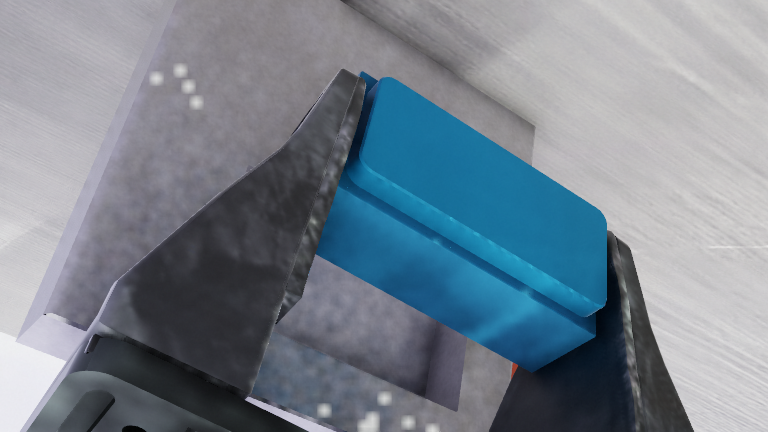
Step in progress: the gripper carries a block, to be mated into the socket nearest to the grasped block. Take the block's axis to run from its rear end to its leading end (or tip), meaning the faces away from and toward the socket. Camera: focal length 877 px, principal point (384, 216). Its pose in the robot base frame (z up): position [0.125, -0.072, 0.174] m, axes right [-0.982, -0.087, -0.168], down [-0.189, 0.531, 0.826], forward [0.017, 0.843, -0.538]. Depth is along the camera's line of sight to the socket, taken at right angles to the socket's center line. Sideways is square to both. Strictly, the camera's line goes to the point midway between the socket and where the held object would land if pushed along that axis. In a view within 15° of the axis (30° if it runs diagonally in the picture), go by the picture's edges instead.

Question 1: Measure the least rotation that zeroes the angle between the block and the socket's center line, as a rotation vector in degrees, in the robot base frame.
[-7, 4, -3]
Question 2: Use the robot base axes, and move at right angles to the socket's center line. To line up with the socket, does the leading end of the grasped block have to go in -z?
no
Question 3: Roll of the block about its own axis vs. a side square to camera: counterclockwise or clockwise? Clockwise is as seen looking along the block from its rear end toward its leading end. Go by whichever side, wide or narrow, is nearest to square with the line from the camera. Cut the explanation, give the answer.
counterclockwise
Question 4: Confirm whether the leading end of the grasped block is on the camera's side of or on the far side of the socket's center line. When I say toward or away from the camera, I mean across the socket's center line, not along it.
far side
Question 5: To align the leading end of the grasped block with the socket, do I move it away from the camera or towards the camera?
towards
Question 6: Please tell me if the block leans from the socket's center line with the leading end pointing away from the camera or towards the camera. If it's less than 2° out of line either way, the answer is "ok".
towards
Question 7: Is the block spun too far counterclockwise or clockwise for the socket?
Clockwise
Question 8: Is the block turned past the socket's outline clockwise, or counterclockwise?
clockwise
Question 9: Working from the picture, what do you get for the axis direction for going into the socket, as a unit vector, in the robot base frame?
[0.50, 0.86, 0.00]
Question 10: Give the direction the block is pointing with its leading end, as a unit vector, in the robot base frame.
[0.45, 0.88, 0.14]
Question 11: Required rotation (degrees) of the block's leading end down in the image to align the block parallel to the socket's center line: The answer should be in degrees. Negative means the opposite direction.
-8
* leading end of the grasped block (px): (425, 249)
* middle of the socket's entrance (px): (355, 291)
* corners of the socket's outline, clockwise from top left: (248, 164), (474, 283), (457, 412), (204, 301)
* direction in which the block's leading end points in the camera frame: [-0.54, 0.50, 0.68]
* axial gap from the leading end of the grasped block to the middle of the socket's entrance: 25 mm
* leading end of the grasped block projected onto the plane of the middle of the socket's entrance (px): (360, 285)
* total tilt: 9°
